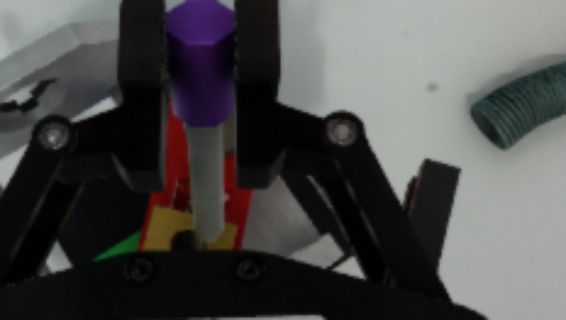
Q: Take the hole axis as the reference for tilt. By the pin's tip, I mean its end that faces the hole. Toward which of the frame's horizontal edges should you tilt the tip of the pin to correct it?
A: Toward the top edge

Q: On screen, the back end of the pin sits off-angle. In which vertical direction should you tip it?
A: Down

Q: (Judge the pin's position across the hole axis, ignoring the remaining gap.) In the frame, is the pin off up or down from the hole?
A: up

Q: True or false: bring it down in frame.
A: True

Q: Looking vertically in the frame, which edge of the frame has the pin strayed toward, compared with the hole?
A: The top edge

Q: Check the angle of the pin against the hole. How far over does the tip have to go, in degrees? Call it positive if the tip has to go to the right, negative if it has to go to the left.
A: -2.7°

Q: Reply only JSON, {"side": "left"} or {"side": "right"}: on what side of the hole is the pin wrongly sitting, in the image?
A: {"side": "right"}

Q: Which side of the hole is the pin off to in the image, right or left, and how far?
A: Right, 5.6 mm

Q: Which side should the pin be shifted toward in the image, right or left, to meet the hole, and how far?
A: Left, 5.6 mm
